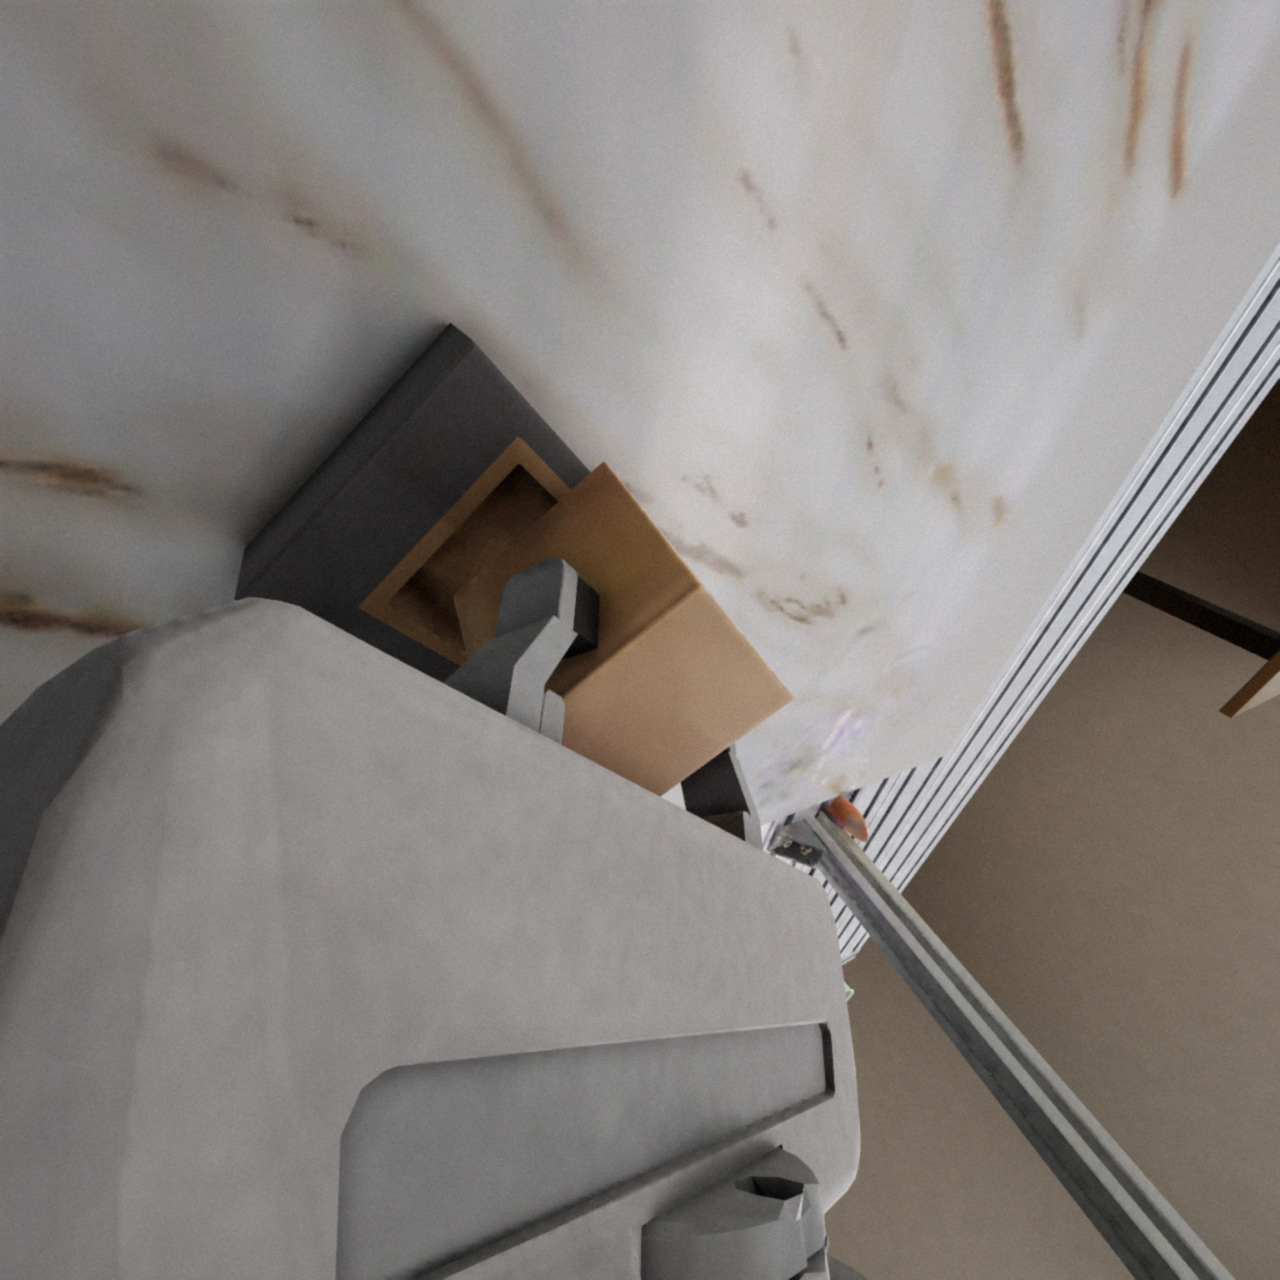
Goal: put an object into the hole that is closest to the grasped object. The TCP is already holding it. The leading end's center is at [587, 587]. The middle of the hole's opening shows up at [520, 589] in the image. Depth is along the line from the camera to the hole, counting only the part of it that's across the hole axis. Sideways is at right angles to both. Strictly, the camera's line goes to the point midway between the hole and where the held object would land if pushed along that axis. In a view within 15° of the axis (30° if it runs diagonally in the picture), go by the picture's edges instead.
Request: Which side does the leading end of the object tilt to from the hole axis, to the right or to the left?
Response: Right
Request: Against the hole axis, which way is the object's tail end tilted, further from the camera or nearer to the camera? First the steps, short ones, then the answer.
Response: If it were straight, the object would be seen about 37° from end-on
It's seen about 39° from end-on
Its tail end leans 39 - 37 = 2° further from the camera, so its leading end points nearer to the camera
=> Further
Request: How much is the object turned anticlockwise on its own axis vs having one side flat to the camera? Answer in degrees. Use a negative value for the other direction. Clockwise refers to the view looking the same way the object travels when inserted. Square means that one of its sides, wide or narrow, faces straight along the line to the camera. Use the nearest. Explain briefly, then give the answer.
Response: Across its leading end, its midline runs from [519, 644] to [658, 527]
Square to the camera, that would run from [504, 629] to [668, 546]
So it's rolled about 16° anticlockwise
=> 16
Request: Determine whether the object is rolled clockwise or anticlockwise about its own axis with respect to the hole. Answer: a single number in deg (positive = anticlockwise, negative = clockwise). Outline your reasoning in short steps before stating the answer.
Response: Across its leading end, its midline runs from [519, 644] to [658, 527]
Matched to the hole, that would run from [520, 645] to [657, 526]
So it's rolled about 1° clockwise
=> -1
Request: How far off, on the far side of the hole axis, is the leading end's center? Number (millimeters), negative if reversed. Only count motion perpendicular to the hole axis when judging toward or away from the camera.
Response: -1.0
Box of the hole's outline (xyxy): [382, 463, 633, 685]
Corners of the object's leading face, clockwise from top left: [449, 596], [603, 460], [701, 580], [574, 681]
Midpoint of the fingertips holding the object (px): [638, 650]
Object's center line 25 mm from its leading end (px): [611, 635]
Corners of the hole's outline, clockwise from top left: [519, 463], [633, 576], [521, 685], [382, 604]
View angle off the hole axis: 34°
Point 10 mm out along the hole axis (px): [528, 603]
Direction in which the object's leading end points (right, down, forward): [-0.36, -0.63, 0.69]
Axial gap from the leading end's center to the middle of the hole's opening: 20.9 mm
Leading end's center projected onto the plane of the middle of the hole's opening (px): [565, 558]
